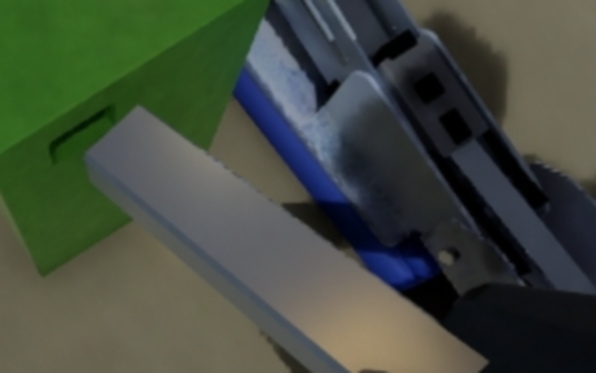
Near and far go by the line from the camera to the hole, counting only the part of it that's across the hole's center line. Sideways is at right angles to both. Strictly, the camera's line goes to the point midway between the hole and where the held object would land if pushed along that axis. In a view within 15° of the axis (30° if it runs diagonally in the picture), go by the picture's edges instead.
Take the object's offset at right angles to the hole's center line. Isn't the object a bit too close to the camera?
Yes

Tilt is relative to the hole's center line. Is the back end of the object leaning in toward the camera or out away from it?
toward

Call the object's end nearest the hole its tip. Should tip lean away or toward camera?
toward

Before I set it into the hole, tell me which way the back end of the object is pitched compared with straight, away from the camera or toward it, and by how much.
Toward the camera by 11°

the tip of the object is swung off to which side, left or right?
left

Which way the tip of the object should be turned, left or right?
It should be turned to the right.

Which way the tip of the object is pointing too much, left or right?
It points too much to the left.

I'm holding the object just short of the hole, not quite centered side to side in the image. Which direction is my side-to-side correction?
Leftward.

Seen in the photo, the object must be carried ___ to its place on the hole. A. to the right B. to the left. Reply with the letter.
B

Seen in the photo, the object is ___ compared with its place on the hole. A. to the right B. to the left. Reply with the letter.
A
